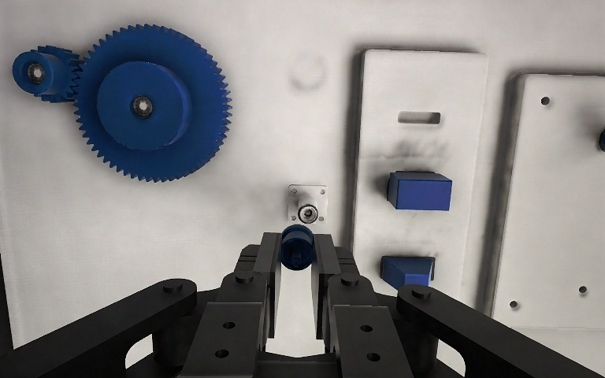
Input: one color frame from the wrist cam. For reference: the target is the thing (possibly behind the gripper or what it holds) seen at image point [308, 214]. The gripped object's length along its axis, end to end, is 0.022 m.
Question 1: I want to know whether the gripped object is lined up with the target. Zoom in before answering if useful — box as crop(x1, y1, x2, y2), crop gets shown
crop(240, 170, 350, 280)
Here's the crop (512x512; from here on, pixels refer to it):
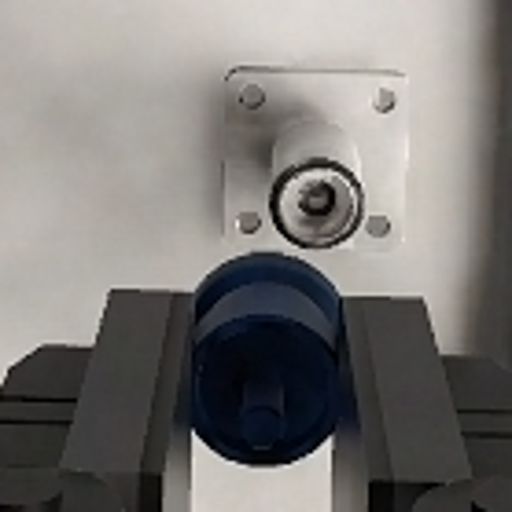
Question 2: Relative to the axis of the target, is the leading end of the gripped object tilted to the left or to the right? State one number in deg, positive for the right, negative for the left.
0.1
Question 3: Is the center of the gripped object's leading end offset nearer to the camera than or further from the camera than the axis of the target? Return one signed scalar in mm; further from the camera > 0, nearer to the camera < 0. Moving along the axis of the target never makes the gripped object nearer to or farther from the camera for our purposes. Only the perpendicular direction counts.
11
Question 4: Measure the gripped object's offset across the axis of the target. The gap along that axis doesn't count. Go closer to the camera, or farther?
Closer.
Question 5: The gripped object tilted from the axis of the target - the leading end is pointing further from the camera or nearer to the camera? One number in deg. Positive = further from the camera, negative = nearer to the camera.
-0.7
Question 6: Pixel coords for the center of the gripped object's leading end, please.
(266, 328)
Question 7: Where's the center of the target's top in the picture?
(317, 205)
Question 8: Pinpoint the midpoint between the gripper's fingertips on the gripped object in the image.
(263, 439)
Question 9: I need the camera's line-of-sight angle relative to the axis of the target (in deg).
16.2 degrees
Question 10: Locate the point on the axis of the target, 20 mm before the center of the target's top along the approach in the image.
(320, 277)
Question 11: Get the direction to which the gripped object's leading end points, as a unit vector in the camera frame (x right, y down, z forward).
[0.00, -0.23, 0.97]
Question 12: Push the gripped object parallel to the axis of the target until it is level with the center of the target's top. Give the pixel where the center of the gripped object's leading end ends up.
(266, 321)
